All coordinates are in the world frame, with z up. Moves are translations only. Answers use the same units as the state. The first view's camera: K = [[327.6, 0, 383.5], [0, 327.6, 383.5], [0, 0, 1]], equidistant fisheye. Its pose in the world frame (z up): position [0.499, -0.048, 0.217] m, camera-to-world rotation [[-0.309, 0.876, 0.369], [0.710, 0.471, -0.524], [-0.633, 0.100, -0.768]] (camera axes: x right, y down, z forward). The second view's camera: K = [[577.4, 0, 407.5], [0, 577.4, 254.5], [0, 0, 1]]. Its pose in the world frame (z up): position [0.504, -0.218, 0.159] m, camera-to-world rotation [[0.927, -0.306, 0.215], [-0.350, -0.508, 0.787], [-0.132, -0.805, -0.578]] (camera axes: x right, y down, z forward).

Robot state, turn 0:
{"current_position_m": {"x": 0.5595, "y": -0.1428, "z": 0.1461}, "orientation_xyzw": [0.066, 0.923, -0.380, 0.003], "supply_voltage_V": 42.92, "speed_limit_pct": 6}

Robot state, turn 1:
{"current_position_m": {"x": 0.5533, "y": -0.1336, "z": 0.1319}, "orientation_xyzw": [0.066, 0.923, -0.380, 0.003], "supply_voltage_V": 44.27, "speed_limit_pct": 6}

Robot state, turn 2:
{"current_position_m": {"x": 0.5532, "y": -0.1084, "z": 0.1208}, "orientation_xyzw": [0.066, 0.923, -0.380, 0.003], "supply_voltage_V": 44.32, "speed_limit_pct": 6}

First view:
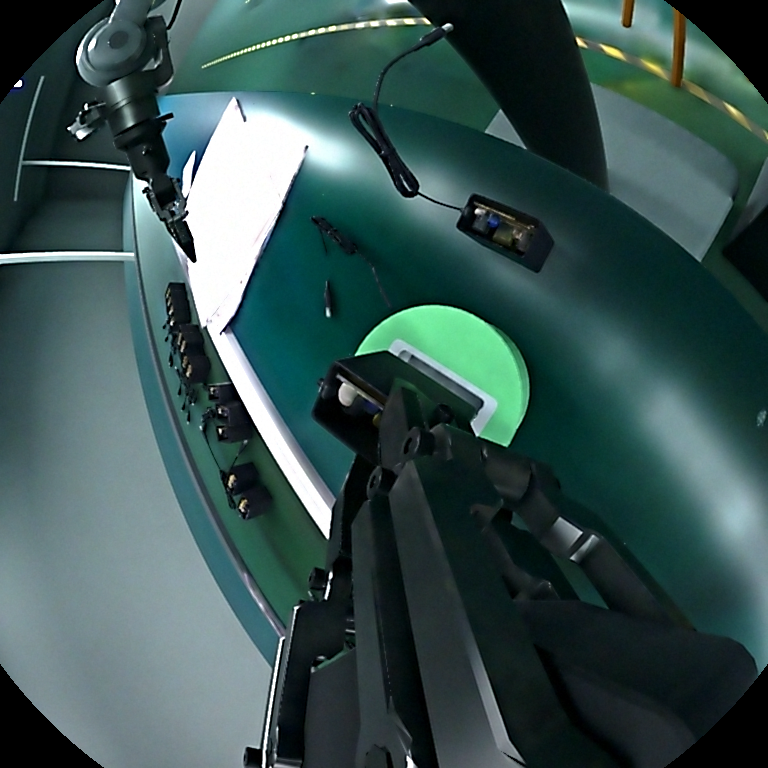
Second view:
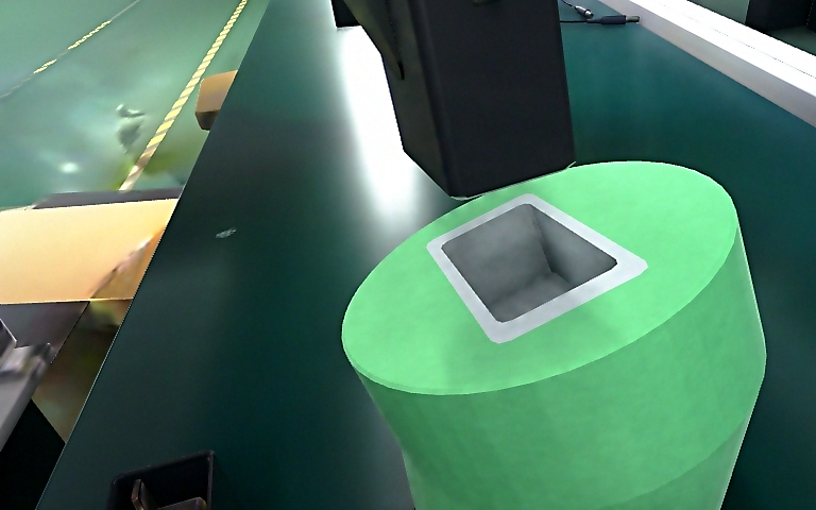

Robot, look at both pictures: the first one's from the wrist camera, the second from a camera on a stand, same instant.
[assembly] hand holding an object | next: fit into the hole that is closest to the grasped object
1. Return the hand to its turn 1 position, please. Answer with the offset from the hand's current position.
{"x": 0.0001, "y": -0.0252, "z": 0.0111}
